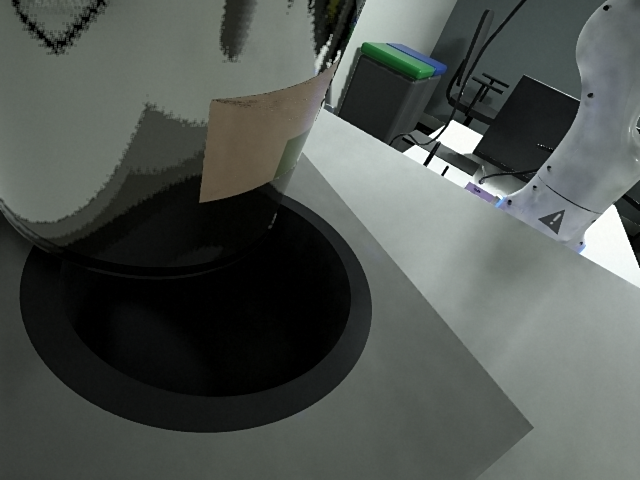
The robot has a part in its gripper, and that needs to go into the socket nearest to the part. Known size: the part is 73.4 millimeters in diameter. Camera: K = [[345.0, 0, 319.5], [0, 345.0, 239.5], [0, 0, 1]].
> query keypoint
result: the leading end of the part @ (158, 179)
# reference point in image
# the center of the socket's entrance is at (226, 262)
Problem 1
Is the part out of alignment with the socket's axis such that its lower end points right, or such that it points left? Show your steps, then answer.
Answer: Lower end at (158, 179)
30 mm back along its center line: (167, 84)
If it were straight, that would be at (162, 78)
The difference has a component of 6.6 px right
At about 4.55 px/mm, that's 6.6 / 4.55 = 1.5 mm
Its upper end leans asin(1.5 / 30) = 3° that way, so its lower end points left
So: left
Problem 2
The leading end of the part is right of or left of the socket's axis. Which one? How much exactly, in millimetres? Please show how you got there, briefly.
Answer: Lower end at (158, 179), socket at (226, 262)
Gap along the axis ≈ 6.6 mm
Pushed straight in, it lands at (157, 197)
Its miss has a component of 75.8 px left
Scale that way ≈ 3.6 px/mm
Offset = 75.8 / 3.6 = 21.1 mm
So: left, 21.1 mm
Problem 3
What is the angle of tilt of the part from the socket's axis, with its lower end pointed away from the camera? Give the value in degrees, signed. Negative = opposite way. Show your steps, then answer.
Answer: If it were straight, the part would be seen about 56° from end-on
It's seen about 50° from end-on
Its upper end leans 56 - 50 = 6° toward the camera, so its lower end points away from the camera
So: 6
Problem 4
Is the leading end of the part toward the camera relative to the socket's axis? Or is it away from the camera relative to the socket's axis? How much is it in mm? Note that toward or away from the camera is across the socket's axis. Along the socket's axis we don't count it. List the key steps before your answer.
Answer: Lower end at (158, 179), socket at (226, 262)
Gap along the axis ≈ 6.6 mm
Pushed straight in, it lands at (157, 197)
Its miss has a component of 57.1 px away from the camera
Scale that way ≈ 2.21 px/mm
Offset = 57.1 / 2.21 = 25.8 mm
So: away, 25.8 mm
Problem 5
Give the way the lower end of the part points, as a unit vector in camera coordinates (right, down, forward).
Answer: [-0.38, 0.66, 0.65]
